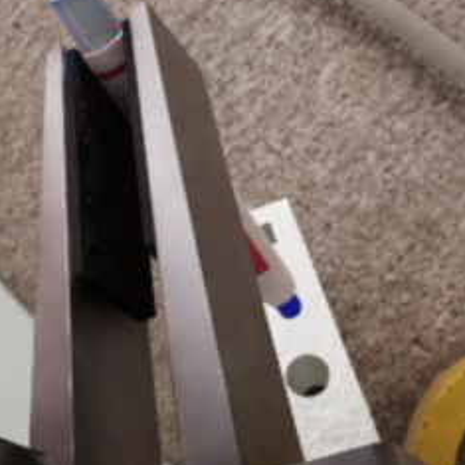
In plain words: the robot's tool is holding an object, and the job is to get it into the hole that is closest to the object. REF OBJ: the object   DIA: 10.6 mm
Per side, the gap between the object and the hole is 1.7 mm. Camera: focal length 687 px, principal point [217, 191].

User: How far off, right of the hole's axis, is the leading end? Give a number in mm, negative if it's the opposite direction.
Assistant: 2.7
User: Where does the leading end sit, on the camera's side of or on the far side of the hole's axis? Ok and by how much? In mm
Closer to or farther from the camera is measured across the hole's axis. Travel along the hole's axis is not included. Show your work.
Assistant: Leading end at [292, 310], hole at [307, 375]
Gap along the axis ≈ 40.1 mm
Pushed straight in, it lands at [313, 367]
Its miss has a component of 5.2 px away from the camera
Scale that way ≈ 3.05 px/mm
Offset = 5.2 / 3.05 = 1.7 mm
So: far side, 1.7 mm
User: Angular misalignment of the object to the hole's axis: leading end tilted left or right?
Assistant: right
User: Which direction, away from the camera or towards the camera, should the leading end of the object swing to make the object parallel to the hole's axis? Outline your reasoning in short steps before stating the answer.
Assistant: If it were straight, the object would be seen about 28° from end-on
It's seen about 45° from end-on
Its tail end leans 45 - 28 = 17° away from the camera, so its leading end points towards the camera
So: away
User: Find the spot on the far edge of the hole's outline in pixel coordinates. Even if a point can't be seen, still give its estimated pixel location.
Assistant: [300, 355]
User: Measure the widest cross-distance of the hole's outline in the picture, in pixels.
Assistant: 45 px
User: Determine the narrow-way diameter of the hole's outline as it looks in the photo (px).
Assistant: 43 px
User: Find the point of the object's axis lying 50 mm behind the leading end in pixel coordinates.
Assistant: [202, 182]
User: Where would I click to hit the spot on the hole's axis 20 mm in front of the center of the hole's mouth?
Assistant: [297, 349]
